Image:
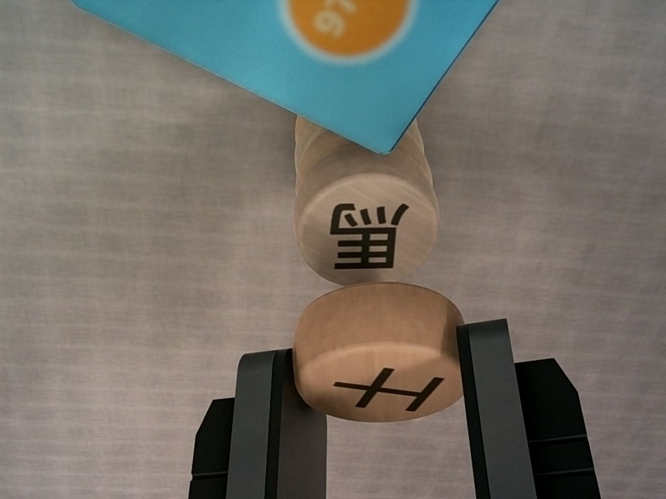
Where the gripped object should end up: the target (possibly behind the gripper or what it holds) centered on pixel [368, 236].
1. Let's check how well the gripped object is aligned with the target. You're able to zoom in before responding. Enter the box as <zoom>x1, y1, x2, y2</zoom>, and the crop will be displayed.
<zoom>140, 90, 500, 450</zoom>
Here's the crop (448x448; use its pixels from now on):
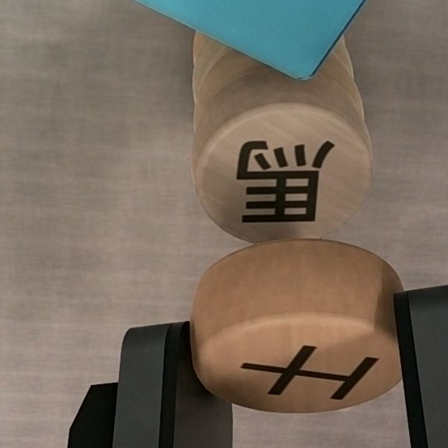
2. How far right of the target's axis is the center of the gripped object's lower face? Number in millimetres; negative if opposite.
0
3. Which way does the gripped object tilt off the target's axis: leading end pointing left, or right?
Right
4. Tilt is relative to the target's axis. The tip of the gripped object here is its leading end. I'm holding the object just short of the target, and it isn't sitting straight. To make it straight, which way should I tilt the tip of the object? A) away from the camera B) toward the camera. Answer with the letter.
A
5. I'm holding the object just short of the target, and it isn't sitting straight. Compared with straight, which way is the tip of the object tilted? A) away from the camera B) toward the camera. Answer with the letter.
B
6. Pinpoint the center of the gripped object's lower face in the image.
(298, 291)
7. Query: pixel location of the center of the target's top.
(284, 182)
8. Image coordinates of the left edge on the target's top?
(194, 194)
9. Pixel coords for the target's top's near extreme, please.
(273, 106)
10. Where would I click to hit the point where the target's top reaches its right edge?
(374, 169)
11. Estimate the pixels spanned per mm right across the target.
7.4
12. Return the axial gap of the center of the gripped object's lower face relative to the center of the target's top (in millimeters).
22 mm
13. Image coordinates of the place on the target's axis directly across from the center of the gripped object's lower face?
(299, 291)
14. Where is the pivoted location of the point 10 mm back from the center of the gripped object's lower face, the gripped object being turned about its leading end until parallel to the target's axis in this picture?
(306, 354)
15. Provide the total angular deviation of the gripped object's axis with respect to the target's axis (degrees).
16 degrees
